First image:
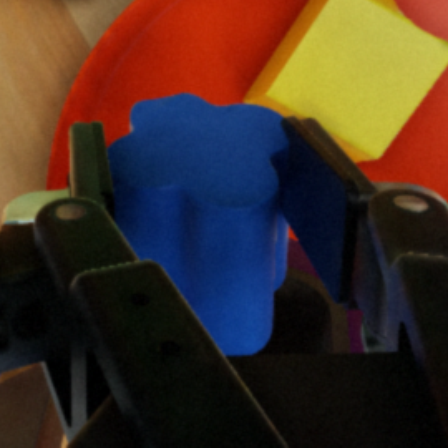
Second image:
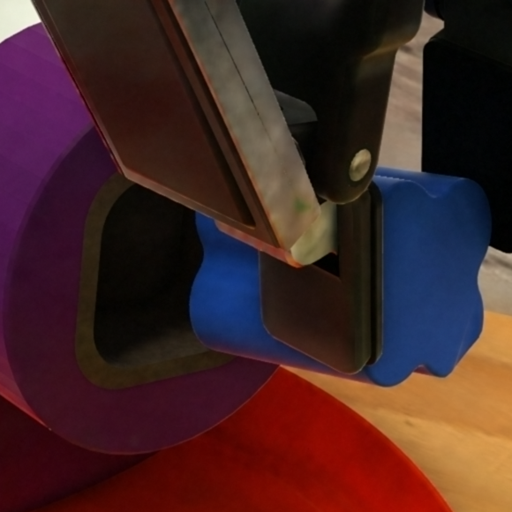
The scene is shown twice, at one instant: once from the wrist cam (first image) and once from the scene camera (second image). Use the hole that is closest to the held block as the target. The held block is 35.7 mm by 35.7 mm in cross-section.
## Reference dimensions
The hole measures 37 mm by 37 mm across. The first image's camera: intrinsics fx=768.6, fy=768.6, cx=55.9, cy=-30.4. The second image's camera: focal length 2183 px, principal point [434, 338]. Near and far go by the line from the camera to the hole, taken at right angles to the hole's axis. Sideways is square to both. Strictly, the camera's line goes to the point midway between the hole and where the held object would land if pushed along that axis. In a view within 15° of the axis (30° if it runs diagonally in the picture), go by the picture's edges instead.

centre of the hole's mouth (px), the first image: [250, 311]
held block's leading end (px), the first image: [199, 283]
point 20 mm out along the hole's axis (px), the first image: [268, 238]
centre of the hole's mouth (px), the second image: [181, 266]
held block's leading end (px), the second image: [256, 250]
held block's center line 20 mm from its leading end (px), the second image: [341, 266]
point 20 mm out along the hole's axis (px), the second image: [249, 306]
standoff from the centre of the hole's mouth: 5.8 mm
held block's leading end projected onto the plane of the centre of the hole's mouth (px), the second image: [237, 240]
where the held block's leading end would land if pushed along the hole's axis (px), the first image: [195, 304]
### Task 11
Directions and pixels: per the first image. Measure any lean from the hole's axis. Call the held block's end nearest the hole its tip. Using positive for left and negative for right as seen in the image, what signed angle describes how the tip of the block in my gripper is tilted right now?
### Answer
-9°
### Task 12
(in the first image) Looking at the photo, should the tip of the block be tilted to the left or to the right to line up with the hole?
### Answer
To the left.
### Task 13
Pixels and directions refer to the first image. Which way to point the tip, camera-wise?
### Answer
Toward the camera.
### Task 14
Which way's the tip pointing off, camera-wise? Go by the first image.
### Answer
Away from the camera.
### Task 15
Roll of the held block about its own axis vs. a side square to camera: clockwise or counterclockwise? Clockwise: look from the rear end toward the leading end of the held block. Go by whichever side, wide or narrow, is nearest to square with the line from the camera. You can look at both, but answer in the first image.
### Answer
clockwise
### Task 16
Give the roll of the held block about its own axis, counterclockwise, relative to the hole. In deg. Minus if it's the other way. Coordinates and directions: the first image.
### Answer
-8
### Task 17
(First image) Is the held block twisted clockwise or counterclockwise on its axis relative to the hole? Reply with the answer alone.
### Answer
clockwise
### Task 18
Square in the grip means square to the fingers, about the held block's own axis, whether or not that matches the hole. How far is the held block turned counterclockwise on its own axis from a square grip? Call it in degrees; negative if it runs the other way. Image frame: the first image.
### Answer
-26
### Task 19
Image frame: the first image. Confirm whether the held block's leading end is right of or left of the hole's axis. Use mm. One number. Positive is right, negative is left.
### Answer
-12.4
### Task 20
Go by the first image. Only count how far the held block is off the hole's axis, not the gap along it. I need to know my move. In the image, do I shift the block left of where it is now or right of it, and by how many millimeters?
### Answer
Right of it, 12.4 mm
